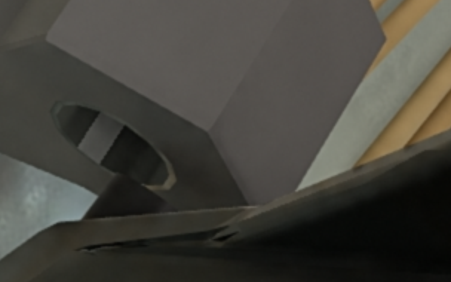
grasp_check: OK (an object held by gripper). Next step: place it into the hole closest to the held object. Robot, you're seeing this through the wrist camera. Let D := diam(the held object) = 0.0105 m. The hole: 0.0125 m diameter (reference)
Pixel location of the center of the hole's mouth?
(112, 145)
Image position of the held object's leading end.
(160, 207)
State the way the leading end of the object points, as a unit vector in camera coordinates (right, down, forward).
[0.62, -0.78, 0.12]
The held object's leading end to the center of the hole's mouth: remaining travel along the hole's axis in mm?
4.1 mm
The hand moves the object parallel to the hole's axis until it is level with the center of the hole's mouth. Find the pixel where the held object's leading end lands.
(182, 172)
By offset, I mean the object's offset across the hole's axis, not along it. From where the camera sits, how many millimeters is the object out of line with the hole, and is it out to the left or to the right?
6.9 mm, to the right
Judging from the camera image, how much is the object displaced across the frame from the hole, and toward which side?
6.9 mm toward the right
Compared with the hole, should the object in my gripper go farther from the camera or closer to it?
It should go farther from the camera.
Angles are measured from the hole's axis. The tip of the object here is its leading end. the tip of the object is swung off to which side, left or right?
right
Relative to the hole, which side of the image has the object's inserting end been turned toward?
Right
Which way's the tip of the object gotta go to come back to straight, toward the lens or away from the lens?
Away
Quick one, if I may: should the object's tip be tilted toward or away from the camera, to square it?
Away
